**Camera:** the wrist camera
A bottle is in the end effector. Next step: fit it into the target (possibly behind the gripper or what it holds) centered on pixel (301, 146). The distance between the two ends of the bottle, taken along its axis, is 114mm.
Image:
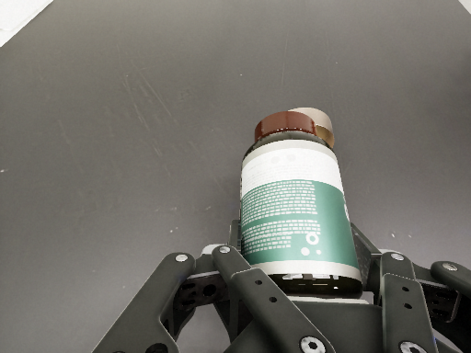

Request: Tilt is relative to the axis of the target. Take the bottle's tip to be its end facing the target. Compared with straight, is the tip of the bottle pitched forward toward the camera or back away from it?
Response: The tip is pitched forward toward the camera.
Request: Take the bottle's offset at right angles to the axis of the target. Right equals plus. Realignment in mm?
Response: 11.5 mm
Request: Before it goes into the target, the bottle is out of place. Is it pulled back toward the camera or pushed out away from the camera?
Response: Pulled back
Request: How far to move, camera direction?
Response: 27.5 mm away from the camera.
